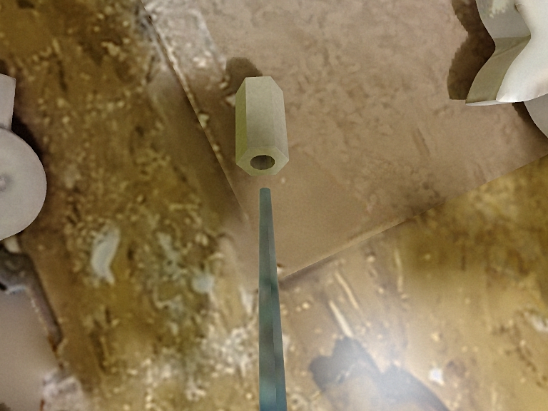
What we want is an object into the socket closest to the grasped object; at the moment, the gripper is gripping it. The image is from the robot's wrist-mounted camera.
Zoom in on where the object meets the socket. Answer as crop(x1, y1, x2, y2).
crop(140, 140, 330, 330)
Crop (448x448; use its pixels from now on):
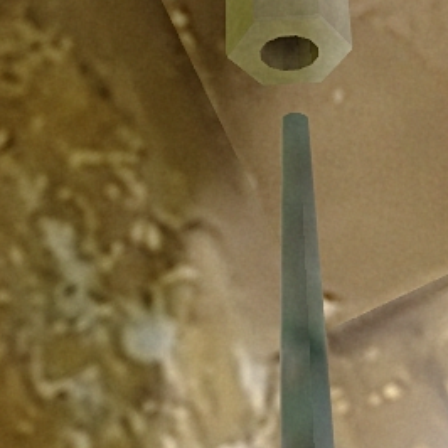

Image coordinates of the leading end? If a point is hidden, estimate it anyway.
(294, 120)

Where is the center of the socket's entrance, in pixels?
(289, 53)

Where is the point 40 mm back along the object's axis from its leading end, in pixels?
(307, 439)

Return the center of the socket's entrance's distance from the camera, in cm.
12.1 cm

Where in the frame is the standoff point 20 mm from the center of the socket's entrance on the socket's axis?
(295, 183)

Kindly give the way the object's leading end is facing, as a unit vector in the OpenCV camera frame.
[-0.05, -0.85, 0.52]

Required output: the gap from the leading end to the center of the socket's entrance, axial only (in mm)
11.9 mm

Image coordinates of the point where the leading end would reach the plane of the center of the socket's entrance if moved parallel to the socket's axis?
(291, 45)

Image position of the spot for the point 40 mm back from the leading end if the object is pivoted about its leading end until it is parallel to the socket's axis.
(310, 442)

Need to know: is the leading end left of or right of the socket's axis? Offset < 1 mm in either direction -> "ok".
ok

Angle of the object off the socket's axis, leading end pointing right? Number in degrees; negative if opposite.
0

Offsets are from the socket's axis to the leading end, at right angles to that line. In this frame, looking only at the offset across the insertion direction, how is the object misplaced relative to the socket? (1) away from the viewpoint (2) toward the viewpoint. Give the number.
2

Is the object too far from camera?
No

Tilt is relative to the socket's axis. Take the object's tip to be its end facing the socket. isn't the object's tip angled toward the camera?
no

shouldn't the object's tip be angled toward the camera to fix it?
yes
